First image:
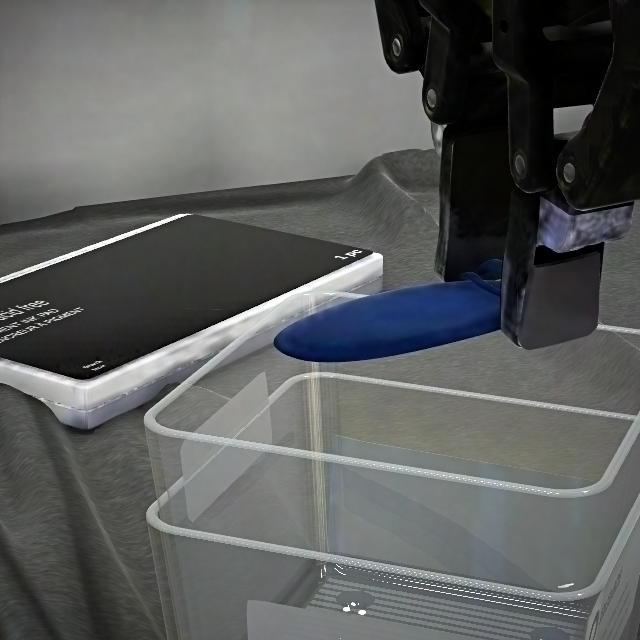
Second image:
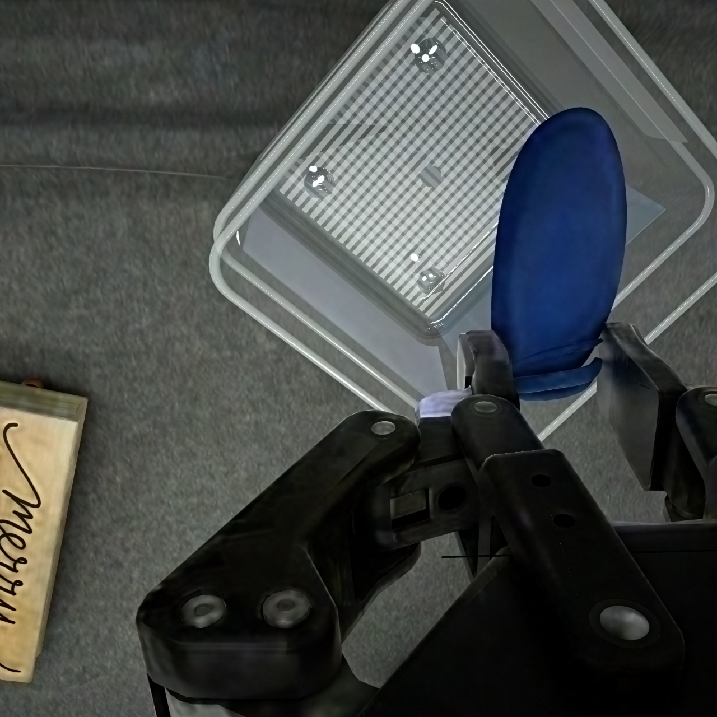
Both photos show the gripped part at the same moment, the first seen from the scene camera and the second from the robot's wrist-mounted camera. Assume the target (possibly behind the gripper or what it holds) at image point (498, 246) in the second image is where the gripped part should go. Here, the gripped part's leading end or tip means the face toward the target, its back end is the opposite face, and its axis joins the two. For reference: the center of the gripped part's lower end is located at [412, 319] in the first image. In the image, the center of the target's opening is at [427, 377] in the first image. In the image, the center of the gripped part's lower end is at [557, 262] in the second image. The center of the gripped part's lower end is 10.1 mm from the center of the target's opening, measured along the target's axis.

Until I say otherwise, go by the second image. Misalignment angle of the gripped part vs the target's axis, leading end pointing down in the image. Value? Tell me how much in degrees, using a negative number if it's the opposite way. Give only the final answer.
7
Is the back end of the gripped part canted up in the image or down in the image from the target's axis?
up
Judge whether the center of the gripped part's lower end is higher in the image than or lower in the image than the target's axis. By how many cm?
lower, 0.09 cm
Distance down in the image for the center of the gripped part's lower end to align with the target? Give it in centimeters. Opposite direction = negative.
-0.09
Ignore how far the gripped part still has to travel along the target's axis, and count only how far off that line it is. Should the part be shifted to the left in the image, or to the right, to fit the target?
It should be shifted to the left.
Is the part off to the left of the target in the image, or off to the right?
It's off to the right.
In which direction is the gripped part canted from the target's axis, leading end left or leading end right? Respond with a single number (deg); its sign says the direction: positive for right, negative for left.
8
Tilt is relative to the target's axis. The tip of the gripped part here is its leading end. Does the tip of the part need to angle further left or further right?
Further left
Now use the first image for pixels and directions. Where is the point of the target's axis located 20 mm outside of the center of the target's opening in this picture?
[430, 292]
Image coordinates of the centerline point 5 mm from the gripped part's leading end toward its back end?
[412, 300]
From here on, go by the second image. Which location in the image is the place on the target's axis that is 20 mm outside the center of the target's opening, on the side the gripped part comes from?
[526, 276]
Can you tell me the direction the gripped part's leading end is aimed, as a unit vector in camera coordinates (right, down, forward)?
[0.01, -0.34, 0.94]
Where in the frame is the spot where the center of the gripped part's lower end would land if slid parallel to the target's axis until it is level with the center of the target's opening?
[542, 248]
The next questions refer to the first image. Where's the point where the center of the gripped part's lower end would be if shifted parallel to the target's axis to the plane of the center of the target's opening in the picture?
[411, 361]
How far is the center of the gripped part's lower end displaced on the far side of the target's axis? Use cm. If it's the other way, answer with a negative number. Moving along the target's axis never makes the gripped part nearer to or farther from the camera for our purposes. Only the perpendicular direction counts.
1.01
